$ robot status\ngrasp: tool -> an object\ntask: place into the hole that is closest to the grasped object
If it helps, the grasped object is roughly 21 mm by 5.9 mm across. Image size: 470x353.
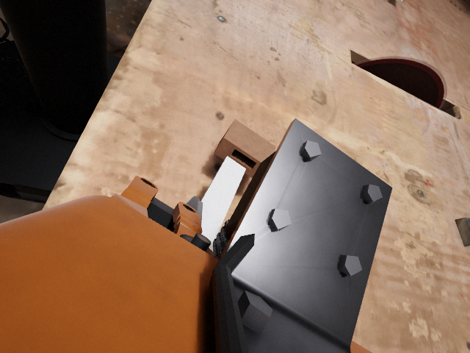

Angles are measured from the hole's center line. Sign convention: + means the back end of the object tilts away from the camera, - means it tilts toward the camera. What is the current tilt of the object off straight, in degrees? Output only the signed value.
+3

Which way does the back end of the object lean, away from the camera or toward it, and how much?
Away from the camera, 3 degrees.

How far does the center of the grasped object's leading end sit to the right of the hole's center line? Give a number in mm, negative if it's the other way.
-5.3

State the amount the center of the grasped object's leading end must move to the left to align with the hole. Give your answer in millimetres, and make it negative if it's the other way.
-5.3

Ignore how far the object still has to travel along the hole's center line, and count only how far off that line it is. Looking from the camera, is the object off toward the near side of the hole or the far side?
Near side

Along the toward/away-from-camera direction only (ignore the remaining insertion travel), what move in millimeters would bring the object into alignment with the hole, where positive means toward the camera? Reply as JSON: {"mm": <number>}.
{"mm": -1.8}

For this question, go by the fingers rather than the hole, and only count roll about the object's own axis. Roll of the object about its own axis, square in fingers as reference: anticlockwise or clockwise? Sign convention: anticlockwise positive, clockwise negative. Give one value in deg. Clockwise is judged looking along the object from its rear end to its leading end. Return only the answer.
0

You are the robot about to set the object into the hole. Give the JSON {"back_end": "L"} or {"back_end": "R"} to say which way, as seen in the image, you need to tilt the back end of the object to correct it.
{"back_end": "R"}

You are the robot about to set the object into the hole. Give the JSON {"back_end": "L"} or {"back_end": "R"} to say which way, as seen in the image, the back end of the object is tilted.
{"back_end": "L"}

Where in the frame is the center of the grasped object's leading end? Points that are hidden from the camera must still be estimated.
[235, 164]

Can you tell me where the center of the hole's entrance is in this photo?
[243, 159]

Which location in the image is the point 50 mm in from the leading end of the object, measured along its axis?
[217, 200]

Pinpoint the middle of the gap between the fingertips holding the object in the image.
[207, 223]

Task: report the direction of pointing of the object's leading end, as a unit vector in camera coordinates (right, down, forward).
[0.28, -0.59, 0.76]

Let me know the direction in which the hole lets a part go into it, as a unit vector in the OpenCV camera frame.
[0.23, -0.56, 0.80]

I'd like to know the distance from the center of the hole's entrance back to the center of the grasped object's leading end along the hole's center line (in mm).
15.5 mm

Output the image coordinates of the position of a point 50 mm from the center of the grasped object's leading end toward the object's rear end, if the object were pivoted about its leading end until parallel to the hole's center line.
[219, 198]

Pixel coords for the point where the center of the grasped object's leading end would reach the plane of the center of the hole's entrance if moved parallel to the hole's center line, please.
[238, 156]

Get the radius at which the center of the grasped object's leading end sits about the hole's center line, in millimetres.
5.6 mm

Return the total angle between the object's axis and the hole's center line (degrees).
4°
